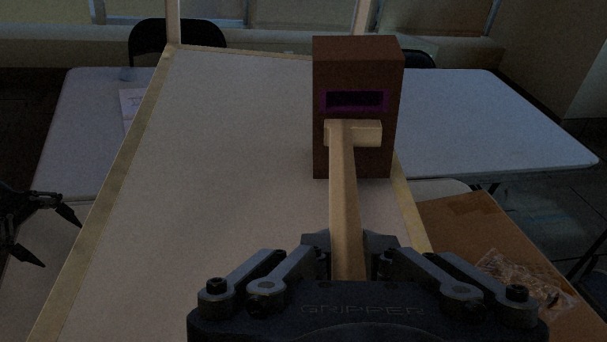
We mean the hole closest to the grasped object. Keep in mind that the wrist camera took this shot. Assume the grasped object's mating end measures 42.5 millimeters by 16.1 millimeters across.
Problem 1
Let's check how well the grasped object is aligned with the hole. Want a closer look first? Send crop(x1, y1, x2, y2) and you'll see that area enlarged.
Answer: crop(190, 60, 450, 320)
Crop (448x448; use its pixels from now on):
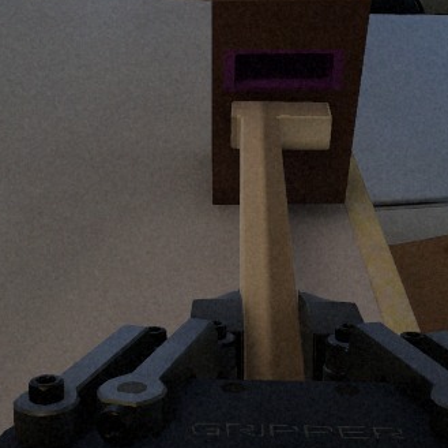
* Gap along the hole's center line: 10.5 mm
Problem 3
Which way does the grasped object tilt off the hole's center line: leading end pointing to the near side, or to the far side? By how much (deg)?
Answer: Far side, 7.5 degrees
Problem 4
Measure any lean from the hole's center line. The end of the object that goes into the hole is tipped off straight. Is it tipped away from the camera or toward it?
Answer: away
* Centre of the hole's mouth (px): (283, 70)
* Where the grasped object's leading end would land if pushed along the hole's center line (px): (277, 105)
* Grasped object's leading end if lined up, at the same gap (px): (285, 82)
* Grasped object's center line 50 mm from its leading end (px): (284, 172)
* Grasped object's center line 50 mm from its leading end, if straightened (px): (289, 185)
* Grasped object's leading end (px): (279, 117)
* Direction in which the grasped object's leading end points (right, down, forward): [0.05, -0.51, 0.86]
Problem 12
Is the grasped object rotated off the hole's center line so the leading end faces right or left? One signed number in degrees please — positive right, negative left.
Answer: +1.0
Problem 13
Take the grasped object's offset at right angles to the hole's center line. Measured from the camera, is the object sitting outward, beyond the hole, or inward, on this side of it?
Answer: Outward
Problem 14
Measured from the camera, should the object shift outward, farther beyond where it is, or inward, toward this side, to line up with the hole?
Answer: Inward
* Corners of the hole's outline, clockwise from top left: (235, 54), (334, 53), (330, 86), (234, 87)
